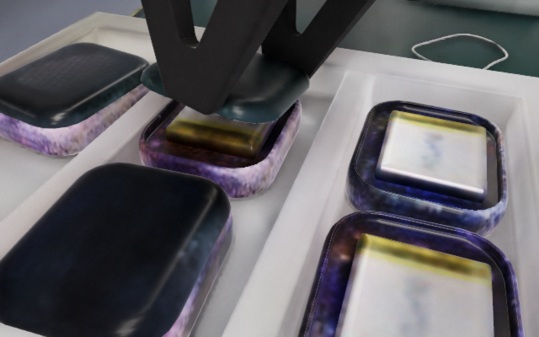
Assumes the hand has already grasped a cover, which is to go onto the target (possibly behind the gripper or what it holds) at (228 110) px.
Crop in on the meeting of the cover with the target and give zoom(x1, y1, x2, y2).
zoom(80, 10, 320, 250)
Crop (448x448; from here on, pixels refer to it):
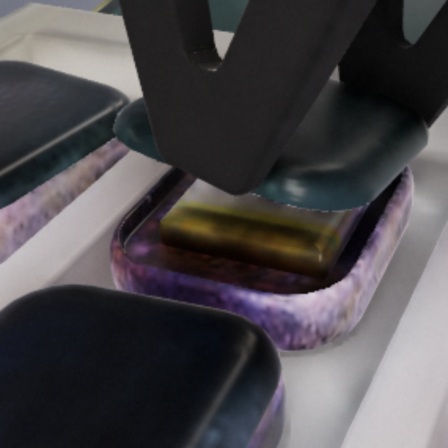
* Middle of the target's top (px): [276, 186]
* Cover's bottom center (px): [283, 132]
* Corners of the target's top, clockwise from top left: [235, 130], [385, 157], [326, 256], [153, 219]
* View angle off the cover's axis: 69 degrees
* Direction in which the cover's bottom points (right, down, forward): [-0.20, 0.84, 0.50]
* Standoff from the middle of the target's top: 9 mm
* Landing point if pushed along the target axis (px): [285, 181]
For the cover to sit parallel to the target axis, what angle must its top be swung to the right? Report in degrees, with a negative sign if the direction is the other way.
-11
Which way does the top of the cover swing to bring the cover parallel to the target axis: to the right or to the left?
Left
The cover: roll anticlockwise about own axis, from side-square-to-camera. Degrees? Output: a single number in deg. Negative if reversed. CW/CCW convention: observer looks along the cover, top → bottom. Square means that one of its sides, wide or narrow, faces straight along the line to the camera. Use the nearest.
-21
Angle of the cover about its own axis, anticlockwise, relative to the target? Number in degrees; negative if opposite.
-3
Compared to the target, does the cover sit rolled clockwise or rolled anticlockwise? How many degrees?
3 degrees clockwise
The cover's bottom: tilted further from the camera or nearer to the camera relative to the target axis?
Nearer
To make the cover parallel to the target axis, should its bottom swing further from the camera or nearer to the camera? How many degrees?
7 degrees further
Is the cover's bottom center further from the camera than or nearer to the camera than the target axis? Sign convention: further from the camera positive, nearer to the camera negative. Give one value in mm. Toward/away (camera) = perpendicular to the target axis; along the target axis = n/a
2
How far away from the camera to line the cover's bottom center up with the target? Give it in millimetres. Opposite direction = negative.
-2
